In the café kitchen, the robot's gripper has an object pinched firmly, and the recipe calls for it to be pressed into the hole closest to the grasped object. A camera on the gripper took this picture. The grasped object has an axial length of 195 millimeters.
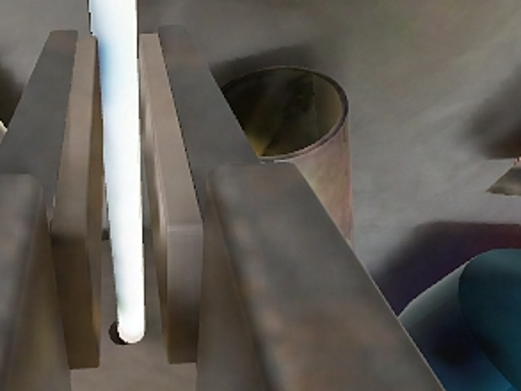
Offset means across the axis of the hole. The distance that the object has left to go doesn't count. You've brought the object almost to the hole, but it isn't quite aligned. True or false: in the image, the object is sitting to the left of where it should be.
False

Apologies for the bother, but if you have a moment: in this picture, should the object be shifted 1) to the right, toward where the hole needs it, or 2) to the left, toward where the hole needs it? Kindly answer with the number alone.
2

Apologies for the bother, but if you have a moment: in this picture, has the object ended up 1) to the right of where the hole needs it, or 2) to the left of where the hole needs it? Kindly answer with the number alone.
1

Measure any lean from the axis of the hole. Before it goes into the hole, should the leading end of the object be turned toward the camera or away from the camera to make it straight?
toward

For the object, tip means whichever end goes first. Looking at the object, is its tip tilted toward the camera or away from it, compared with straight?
away
